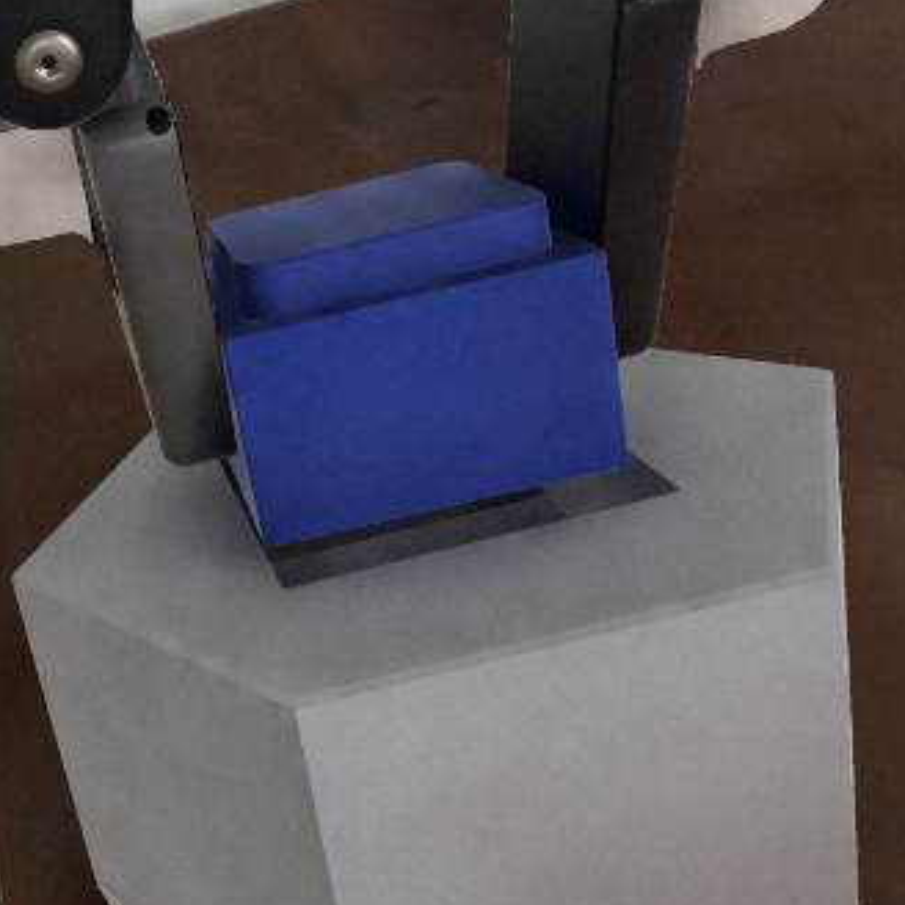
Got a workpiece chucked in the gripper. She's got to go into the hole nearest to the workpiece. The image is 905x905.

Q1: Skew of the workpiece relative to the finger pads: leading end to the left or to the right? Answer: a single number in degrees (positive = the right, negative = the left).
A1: -1
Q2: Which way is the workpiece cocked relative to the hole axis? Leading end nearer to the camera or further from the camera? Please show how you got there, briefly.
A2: Leading end at (400, 450)
20 mm back along its center line: (366, 247)
If it were straight, that would be at (367, 248)
The difference has a component of 1.5 px further from the camera
At about 2.72 px/mm, that's 1.5 / 2.72 = 0.6 mm
Its rear end leans asin(0.6 / 20) = 2° that way, so its leading end points nearer to the camera
Final answer: Nearer
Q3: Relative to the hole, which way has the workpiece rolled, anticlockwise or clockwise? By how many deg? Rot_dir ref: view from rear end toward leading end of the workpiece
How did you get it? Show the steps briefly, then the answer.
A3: Across its leading end, its midline runs from (239, 488) to (564, 412)
Matched to the hole, that would run from (240, 489) to (561, 410)
So it's rolled about 2° clockwise
Final answer: Clockwise, 2 degrees
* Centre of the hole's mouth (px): (420, 469)
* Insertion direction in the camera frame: [0.23, 0.91, 0.34]
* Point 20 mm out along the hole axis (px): (387, 268)
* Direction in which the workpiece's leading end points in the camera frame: [0.23, 0.92, 0.31]
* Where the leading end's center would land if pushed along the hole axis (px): (403, 468)
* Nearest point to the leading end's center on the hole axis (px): (417, 451)
